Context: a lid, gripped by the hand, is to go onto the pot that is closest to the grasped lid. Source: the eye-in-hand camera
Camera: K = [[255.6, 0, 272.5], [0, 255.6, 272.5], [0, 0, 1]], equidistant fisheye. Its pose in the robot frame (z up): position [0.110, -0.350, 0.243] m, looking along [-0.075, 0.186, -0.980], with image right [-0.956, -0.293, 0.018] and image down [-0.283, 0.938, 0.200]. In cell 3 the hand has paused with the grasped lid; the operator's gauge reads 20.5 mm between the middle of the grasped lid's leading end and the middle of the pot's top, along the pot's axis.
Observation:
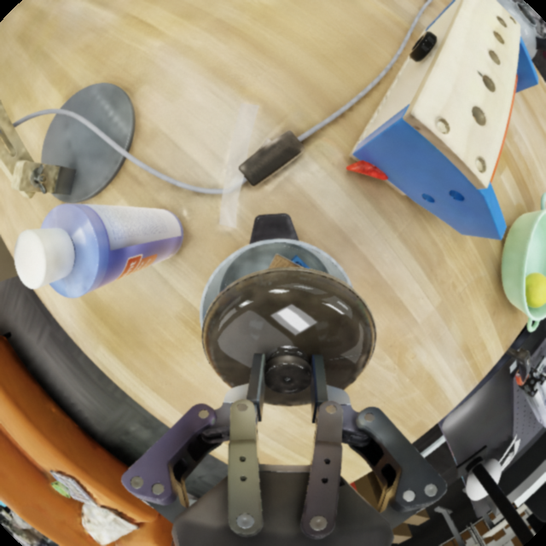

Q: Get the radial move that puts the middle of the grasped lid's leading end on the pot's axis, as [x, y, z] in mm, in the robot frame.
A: [9.7, -10.1, 0.0]
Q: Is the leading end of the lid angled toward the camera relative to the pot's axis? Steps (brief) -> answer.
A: If it were straight, the lid would be seen about 29° from end-on
It's seen about 41° from end-on
Its back end leans 41 - 29 = 12° away from the camera, so its leading end points toward the camera
So: Yes
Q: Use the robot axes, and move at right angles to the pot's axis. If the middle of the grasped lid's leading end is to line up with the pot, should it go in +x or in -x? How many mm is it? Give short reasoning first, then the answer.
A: Move right ≈ -4.6 mm, along [-0.91, -0.42, 0.00]
Move away from the camera ≈ -13.2 mm, along [-0.42, 0.91, 0.00]
x: -4.6 × -0.91 + -13.2 × -0.42 = 9.7 mm
So: 9.7 mm +x
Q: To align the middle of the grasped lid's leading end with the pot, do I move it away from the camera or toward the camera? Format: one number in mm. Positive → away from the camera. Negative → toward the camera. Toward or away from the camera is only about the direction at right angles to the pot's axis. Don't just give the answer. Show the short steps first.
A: Leading end at [289, 347], pot at [279, 320]
Gap along the axis ≈ 20.5 mm
Pushed straight on, it lands at [287, 335]
Its miss has a component of 15.5 px away from the camera
Scale that way ≈ 1.17 px/mm
Offset = 15.5 / 1.17 = 13.2 mm
So: -13.2
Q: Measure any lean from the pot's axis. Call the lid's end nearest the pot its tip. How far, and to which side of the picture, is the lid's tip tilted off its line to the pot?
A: 6° to the right
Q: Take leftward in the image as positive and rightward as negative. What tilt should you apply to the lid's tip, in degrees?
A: 6°
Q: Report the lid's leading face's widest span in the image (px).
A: 172
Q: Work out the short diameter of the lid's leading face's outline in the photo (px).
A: 134
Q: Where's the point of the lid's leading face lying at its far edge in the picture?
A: [297, 400]
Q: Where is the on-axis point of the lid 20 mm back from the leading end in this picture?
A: [288, 367]
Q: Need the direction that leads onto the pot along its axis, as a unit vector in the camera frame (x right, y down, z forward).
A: [-0.02, -0.20, 0.98]
